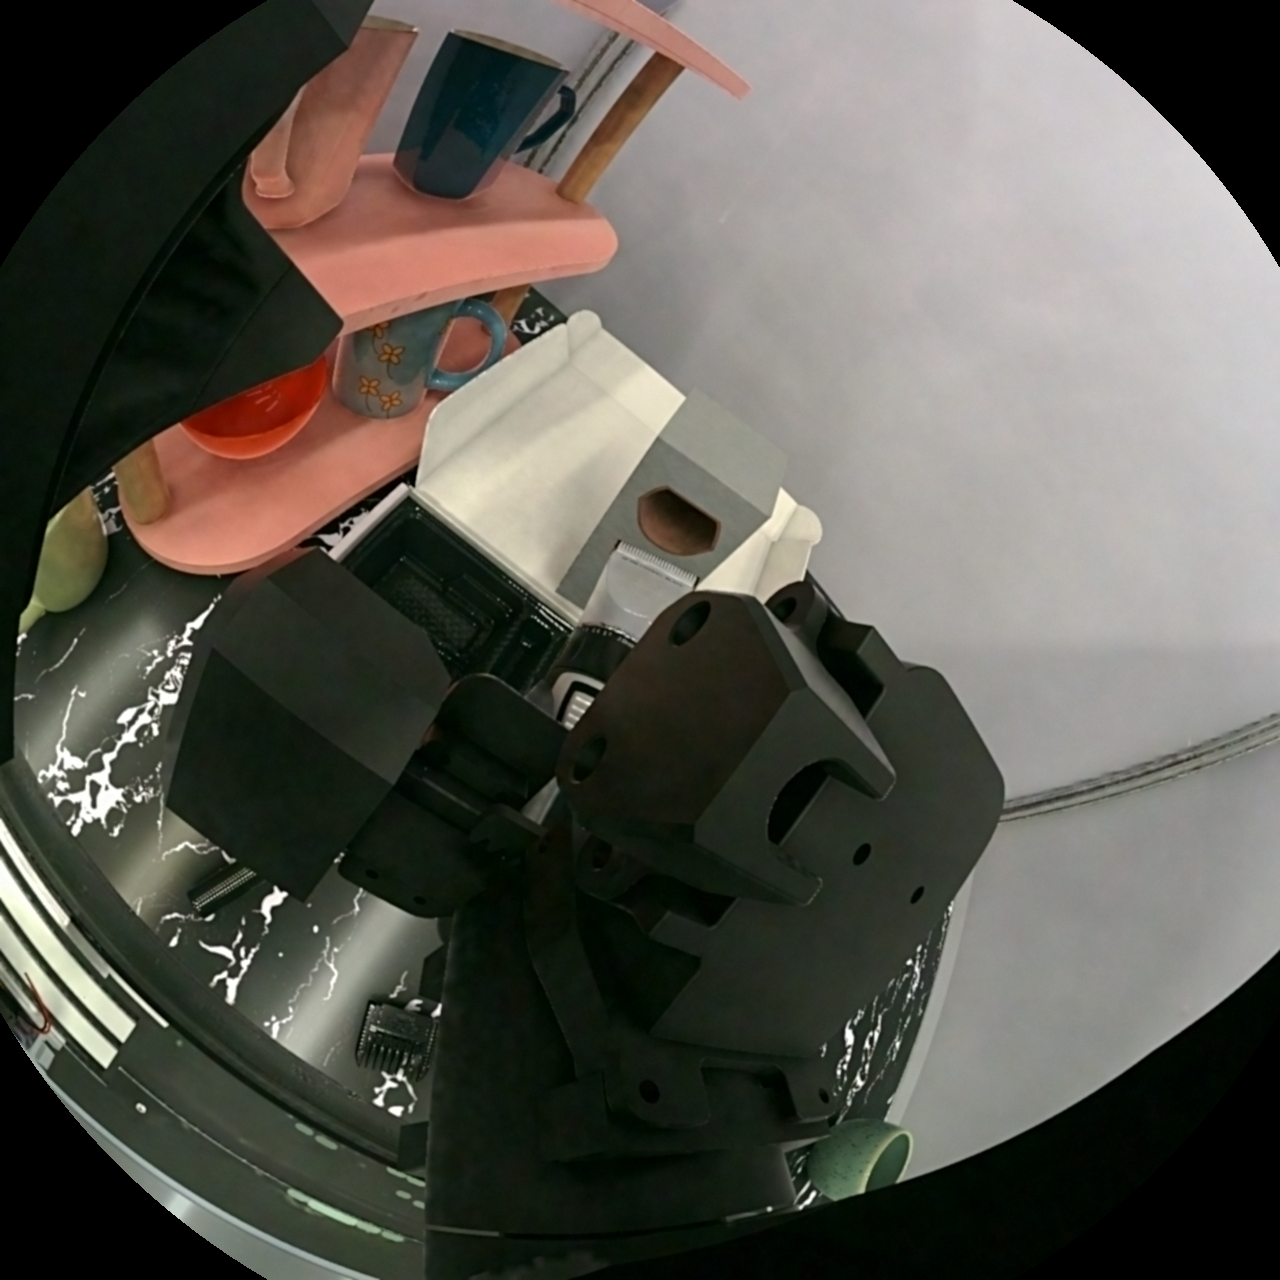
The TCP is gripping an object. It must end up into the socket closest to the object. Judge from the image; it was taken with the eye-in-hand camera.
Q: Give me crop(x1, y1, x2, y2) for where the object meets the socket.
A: crop(370, 280, 920, 830)
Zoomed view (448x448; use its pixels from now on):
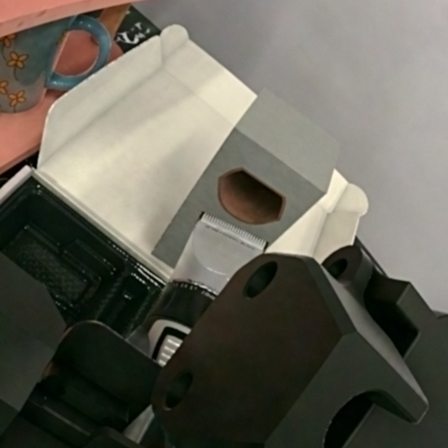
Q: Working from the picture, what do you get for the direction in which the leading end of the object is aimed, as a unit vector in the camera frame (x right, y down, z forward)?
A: [0.36, -0.77, 0.53]
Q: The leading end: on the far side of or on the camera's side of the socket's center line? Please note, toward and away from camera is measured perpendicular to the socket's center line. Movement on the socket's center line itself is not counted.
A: Camera's side
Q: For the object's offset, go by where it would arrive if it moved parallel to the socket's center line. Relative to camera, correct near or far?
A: Far
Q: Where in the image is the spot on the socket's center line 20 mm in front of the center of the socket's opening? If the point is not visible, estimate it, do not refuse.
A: (239, 218)
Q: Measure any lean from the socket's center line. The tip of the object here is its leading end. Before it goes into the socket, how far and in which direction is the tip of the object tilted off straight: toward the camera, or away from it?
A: 3.3° toward the camera
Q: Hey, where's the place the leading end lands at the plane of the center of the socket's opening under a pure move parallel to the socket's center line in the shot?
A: (252, 193)
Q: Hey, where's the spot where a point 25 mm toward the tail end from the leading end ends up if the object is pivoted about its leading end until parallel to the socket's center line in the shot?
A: (220, 255)
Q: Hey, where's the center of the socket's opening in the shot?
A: (249, 198)
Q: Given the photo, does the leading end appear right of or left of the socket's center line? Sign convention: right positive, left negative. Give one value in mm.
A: 0
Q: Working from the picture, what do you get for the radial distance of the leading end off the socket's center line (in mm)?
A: 5
